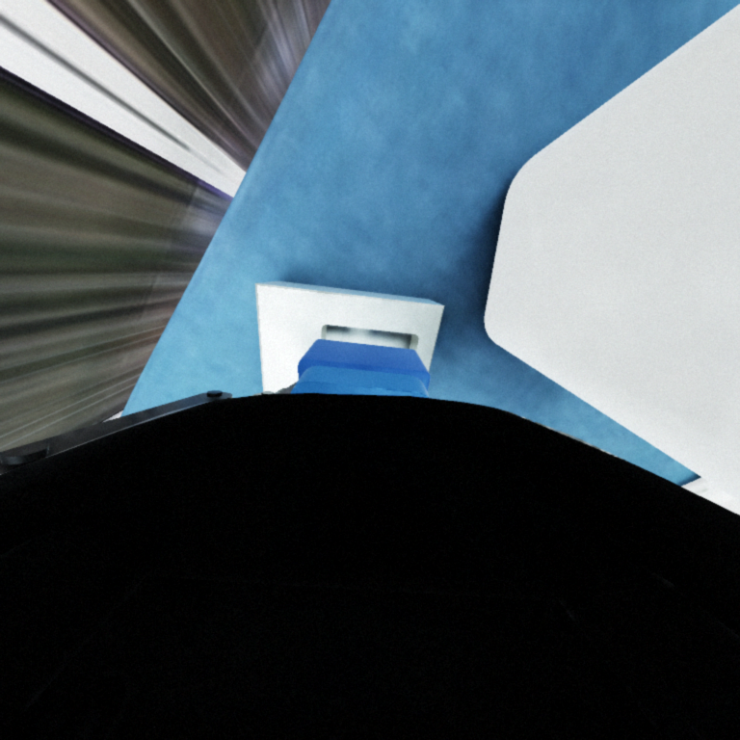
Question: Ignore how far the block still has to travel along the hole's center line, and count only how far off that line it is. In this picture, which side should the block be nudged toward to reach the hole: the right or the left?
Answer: It should be nudged toward the right.
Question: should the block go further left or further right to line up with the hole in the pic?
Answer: further right
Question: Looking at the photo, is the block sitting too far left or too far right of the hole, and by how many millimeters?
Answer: Too far left, 3.0 mm
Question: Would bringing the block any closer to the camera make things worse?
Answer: No
